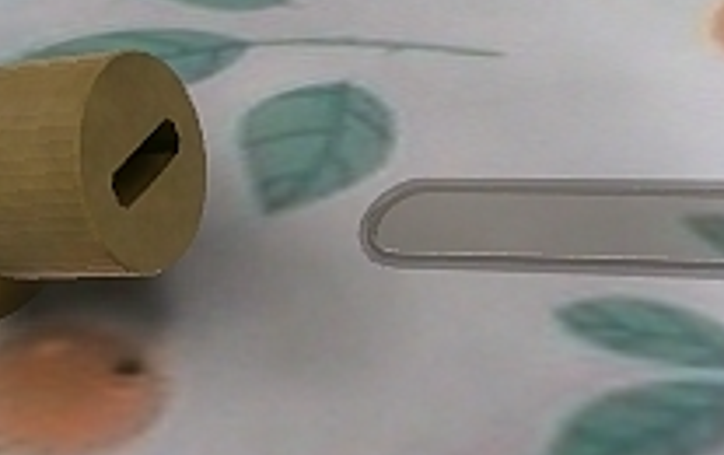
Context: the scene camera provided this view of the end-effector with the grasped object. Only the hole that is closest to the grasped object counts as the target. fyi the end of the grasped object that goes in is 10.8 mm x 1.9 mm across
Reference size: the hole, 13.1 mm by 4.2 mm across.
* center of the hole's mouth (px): (147, 163)
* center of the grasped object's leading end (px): (363, 220)
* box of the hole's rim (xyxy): [112, 117, 179, 208]
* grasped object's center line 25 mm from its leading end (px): (647, 231)
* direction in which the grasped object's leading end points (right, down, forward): [-0.89, -0.09, 0.44]
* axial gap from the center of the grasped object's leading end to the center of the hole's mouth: 26.5 mm
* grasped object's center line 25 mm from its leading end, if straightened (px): (644, 209)
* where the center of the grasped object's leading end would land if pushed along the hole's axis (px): (121, 230)
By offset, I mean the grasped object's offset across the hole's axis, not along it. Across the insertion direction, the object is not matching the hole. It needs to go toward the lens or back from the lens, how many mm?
Back from the lens, 5.3 mm.
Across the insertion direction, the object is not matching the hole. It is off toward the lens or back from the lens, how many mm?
Toward the lens, 5.3 mm.
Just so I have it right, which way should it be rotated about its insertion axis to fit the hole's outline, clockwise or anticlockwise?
Clockwise
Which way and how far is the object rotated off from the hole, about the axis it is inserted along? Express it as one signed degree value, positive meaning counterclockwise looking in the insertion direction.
+12°
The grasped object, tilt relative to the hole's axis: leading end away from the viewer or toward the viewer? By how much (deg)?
toward, 2°
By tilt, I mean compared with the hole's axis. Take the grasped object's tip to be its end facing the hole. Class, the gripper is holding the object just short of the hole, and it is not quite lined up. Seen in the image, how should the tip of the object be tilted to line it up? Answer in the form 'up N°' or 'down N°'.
down 4°
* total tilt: 5°
